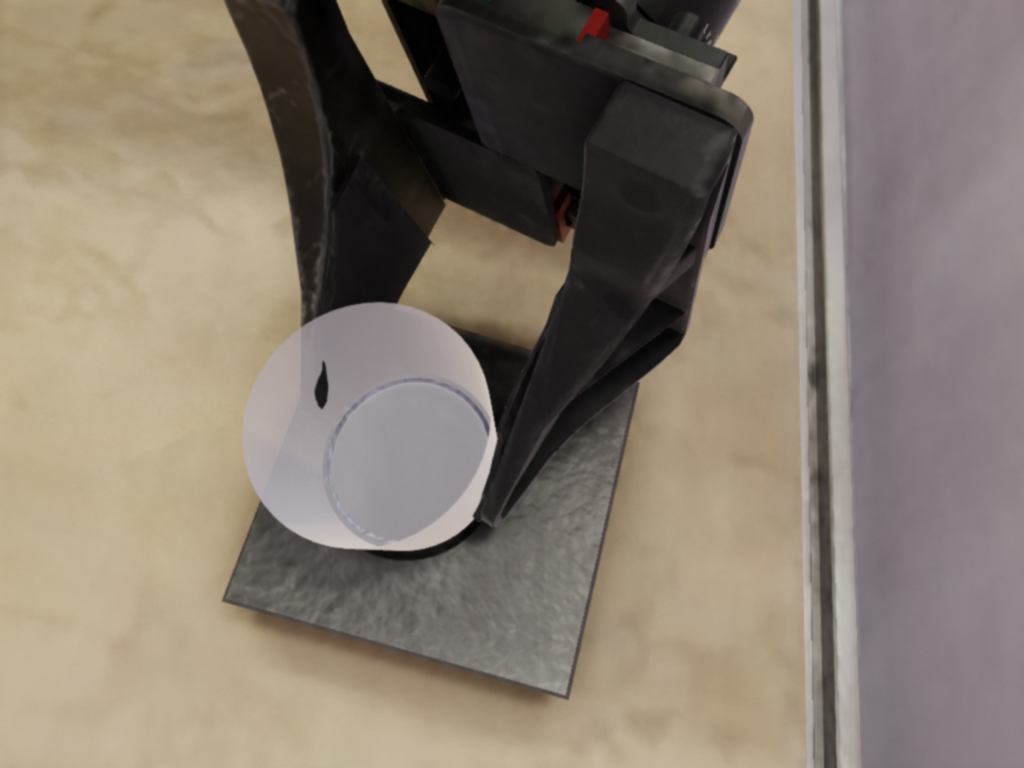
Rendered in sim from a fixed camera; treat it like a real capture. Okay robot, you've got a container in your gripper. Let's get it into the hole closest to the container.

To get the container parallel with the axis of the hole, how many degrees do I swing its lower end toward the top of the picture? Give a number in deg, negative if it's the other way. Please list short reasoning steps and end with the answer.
Lower end at (410, 459)
30 mm back along its center line: (382, 435)
If it were straight, that would be at (410, 436)
The difference has a component of 1.0 px toward the top of the picture
At about 3.77 px/mm, that's 1.0 / 3.77 = 0.3 mm
Its back end leans asin(0.3 / 30) = 1° that way, so its lower end points toward the bottom of the picture
=> +1
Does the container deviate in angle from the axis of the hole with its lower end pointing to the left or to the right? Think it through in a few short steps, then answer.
Lower end at (410, 459)
30 mm back along its center line: (382, 435)
If it were straight, that would be at (410, 436)
The difference has a component of 27.5 px to the left
At about 3.91 px/mm, that's 27.5 / 3.91 = 7.0 mm
Its back end leans asin(7.0 / 30) = 13° that way, so its lower end points to the right
=> right
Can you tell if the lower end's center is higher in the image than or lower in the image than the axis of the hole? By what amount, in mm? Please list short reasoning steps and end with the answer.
Lower end at (410, 459), hole at (409, 467)
Gap along the axis ≈ 10.1 mm
Pushed straight in, it lands at (411, 466)
Its miss has a component of 1.4 px toward the top of the picture
Scale that way ≈ 3.18 px/mm
Offset = 1.4 / 3.18 = 0.4 mm
=> higher, 0.4 mm
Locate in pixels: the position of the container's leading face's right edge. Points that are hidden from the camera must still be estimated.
(499, 457)
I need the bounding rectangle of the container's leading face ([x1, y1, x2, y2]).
[324, 375, 499, 551]
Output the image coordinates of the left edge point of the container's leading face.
(324, 462)
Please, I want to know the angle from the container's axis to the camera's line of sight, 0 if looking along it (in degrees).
19 deg
